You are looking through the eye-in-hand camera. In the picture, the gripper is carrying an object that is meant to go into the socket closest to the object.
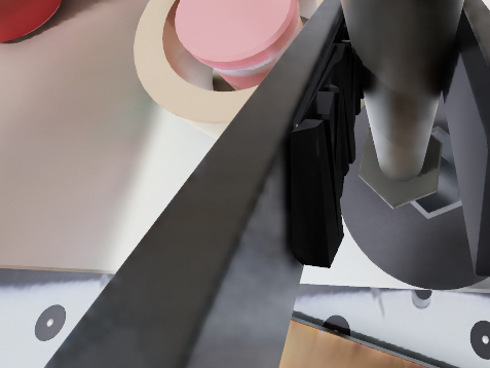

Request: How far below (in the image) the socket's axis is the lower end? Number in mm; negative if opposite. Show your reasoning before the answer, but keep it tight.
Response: Lower end at [400, 161], socket at [433, 169]
Gap along the axis ≈ 26.9 mm
Pushed straight in, it lands at [400, 174]
Its miss has a component of 5.0 px down in the image
Scale that way ≈ 2.37 px/mm
Offset = 5.0 / 2.37 = 2.1 mm
Final answer: 2.1
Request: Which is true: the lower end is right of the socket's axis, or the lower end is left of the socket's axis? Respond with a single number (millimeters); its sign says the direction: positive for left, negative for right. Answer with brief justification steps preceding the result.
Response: Lower end at [400, 161], socket at [433, 169]
Gap along the axis ≈ 26.9 mm
Pushed straight in, it lands at [400, 174]
Its miss has a component of 33.4 px left
Scale that way ≈ 2.23 px/mm
Offset = 33.4 / 2.23 = 15.0 mm
Final answer: 15.0
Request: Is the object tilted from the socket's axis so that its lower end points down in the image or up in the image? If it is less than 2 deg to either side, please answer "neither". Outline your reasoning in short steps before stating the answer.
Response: Lower end at [400, 161]
50 mm back along its center line: [403, 124]
If it were straight, that would be at [402, 121]
The difference has a component of 2.6 px down in the image
At about 3.54 px/mm, that's 2.6 / 3.54 = 0.7 mm
Its upper end leans asin(0.7 / 50) = 1° that way, so its lower end points up in the image
Final answer: neither
